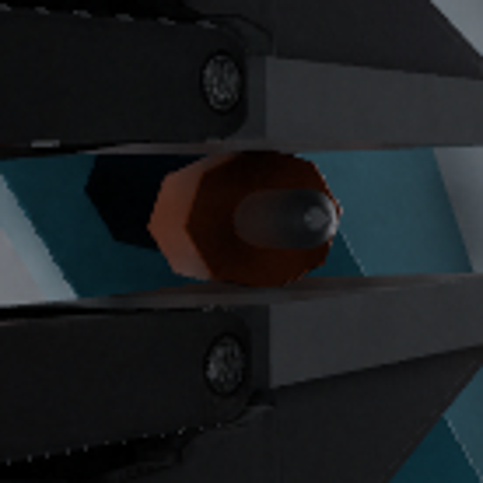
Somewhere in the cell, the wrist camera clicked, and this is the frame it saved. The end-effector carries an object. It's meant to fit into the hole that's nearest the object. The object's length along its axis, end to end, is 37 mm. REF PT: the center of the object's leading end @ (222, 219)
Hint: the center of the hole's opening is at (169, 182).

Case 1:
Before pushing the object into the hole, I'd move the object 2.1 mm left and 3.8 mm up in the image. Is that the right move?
Yes. It's already straight, so go ahead.
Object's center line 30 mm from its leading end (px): (298, 218)
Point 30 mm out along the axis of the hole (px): (228, 176)
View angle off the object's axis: 11°
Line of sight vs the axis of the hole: 9°
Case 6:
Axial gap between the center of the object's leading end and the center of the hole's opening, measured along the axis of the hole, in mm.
Unclear from nearly end-on: about 13 to 34 mm. A side view would help.
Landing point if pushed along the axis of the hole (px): (191, 219)
